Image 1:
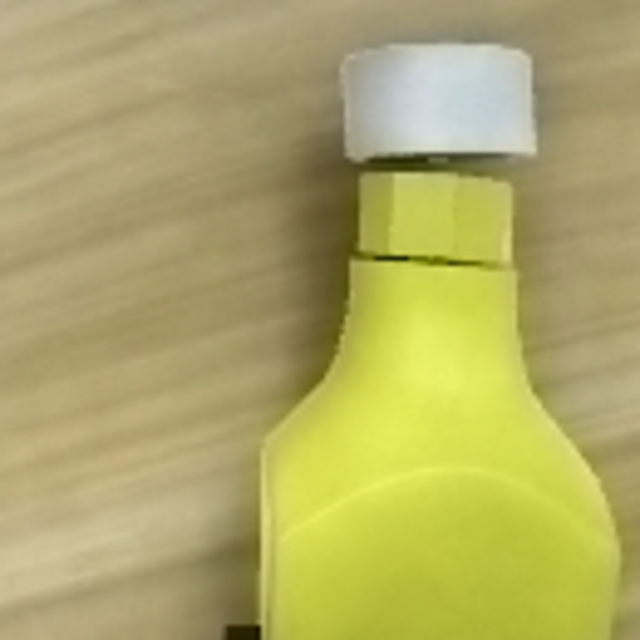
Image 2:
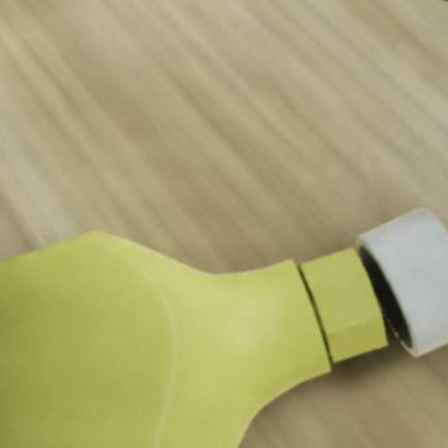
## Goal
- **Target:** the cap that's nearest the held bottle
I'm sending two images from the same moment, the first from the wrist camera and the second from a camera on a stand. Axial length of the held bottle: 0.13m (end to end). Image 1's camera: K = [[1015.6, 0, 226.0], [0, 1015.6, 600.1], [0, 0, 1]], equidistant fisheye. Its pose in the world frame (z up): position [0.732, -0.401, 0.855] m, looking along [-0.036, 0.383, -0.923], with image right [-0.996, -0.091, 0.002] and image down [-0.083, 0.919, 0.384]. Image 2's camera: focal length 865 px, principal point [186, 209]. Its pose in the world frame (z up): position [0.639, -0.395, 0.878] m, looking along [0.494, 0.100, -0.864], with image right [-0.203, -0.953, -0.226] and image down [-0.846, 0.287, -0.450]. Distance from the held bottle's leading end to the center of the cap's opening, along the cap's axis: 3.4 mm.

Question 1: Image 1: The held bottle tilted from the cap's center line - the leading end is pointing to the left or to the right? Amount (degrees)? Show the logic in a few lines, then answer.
Leading end at [438, 179]
50 mm back along its center line: [420, 522]
If it were straight, that would be at [449, 516]
The difference has a component of 28.2 px to the left
At about 6.66 px/mm, that's 28.2 / 6.66 = 4.2 mm
Its back end leans asin(4.2 / 50) = 5° that way, so its leading end points to the right
Answer: Right, 5°

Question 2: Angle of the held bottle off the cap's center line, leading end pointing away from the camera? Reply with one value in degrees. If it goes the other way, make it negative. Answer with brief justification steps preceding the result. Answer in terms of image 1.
If it were straight, the held bottle would be seen about 89° from end-on
It's seen about 86° from end-on
Its back end leans 89 - 86 = 3° nearer to the camera, so its leading end points further from the camera
Answer: 3

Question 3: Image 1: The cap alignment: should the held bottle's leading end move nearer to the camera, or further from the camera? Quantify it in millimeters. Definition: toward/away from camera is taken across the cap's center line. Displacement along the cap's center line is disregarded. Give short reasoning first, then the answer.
Image 1: leading end at [438, 179], cap at [441, 156]
Image 2: leading end at [367, 295], cap at [385, 296]
Let g be the gap along the axis, d the offset away from image 1's camera, and s the offset to the right in image 1
s ≈ -0.6 mm
In image 1 it looks 3.3 mm out along the axis: 1.0 g + 0.03 d = 3.3
In image 2 it looks -1.6 mm across the axis (down is positive): 0.52 d + 0.85 s = -1.6
Solving: g = 3.4 mm, d = -2.1 mm
Answer: Further, 2.1 mm

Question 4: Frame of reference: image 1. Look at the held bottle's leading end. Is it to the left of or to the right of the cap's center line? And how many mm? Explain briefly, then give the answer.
Leading end at [438, 179], cap at [441, 156]
Gap along the axis ≈ 3.4 mm
Pushed straight in, it lands at [437, 155]
Its miss has a component of 4.1 px to the left
Scale that way ≈ 7.1 px/mm
Offset = 4.1 / 7.1 = 0.6 mm
Answer: Left, 0.6 mm
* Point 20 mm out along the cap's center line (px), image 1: [448, 293]
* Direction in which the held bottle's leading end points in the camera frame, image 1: [0.02, -0.94, -0.34]
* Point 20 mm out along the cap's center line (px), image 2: [296, 338]
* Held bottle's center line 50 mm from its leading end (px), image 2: [133, 375]
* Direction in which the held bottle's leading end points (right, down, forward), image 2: [0.95, -0.32, -0.02]
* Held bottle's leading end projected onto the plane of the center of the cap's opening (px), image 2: [383, 288]
